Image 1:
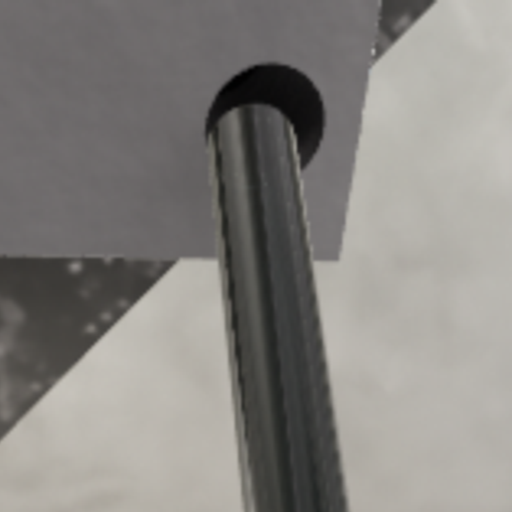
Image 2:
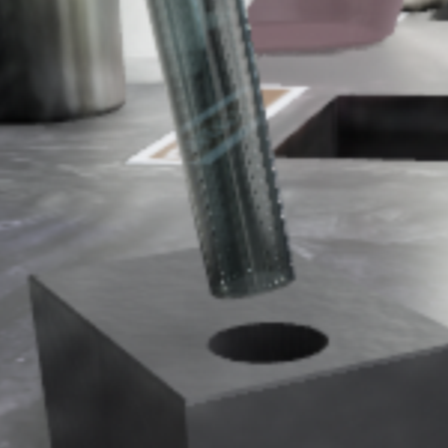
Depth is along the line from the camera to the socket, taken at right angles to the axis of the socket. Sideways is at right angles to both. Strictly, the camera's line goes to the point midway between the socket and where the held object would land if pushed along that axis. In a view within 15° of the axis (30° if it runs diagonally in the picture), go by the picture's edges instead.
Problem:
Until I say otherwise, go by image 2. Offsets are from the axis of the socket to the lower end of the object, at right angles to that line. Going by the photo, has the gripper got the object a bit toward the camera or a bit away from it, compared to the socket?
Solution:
A bit away from the camera, 2 mm.
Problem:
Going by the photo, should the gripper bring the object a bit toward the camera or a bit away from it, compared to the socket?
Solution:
A bit toward the camera, 2 mm.
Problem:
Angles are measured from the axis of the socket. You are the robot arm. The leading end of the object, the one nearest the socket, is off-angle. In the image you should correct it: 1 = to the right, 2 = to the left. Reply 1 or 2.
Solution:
2
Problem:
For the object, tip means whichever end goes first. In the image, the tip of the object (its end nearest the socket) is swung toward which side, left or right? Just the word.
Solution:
right
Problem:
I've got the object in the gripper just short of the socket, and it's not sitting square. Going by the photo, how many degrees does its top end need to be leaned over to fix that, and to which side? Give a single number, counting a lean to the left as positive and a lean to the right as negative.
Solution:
-10°
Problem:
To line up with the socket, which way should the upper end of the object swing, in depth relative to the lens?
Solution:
Toward the lens
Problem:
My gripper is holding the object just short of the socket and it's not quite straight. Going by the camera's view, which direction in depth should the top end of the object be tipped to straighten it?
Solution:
Toward the camera
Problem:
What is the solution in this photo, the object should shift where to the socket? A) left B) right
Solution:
B
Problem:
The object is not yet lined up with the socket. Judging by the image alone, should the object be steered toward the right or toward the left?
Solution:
Toward the right
